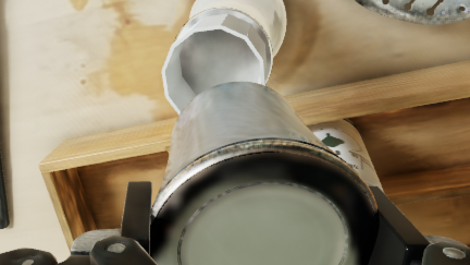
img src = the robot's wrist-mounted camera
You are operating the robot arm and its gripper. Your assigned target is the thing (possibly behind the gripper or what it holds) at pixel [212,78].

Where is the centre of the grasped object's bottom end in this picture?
[235, 141]

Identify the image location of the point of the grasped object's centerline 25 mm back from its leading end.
[244, 178]

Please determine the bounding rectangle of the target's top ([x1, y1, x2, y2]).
[162, 25, 264, 128]

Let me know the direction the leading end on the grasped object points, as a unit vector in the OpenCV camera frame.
[0.00, -0.57, 0.82]

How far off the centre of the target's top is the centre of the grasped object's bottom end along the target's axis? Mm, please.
Unclear from nearly end-on: probably 6 to 29 mm. A look from the side would settle it.

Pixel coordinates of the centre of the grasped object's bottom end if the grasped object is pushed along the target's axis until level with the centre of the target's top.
[239, 121]

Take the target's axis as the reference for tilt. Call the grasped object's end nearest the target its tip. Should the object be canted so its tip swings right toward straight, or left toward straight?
Right

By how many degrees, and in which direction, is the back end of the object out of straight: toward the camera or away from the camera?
6.2°, away from the camera

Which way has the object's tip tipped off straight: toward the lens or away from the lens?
Toward the lens, by 6.2°.

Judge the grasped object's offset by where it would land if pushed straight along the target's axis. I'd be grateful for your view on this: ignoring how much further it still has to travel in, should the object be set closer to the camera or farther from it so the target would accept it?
closer

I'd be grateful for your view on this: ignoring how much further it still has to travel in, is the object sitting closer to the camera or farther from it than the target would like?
farther
